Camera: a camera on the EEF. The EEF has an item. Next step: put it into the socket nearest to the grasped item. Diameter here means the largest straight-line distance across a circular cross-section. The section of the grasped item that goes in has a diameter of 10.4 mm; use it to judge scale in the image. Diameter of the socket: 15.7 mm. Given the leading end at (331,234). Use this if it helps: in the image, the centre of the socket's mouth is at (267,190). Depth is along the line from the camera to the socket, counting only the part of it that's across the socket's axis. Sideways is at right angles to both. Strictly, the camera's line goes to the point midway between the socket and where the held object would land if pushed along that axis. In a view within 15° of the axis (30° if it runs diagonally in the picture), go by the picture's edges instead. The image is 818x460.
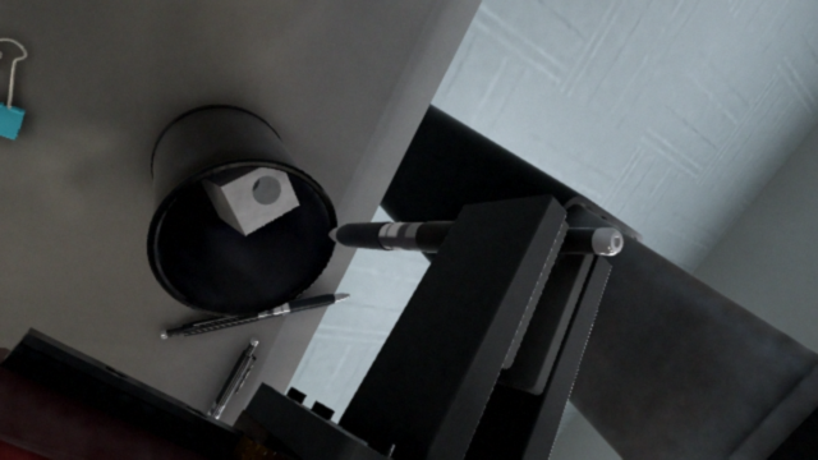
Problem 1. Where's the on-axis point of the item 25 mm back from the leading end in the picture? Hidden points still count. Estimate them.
(356,235)
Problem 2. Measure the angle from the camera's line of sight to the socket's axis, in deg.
27
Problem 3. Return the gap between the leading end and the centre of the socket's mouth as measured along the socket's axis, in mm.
51.8
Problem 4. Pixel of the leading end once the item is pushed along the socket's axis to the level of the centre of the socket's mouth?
(281,208)
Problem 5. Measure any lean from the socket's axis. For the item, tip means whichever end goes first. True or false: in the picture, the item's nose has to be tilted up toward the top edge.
True
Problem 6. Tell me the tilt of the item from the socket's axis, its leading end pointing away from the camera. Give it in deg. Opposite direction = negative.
13
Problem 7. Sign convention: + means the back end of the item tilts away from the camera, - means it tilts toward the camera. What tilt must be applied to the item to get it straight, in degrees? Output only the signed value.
+13
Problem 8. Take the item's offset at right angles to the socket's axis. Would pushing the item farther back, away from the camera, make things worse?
Yes
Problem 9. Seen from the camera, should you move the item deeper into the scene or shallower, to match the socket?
Shallower
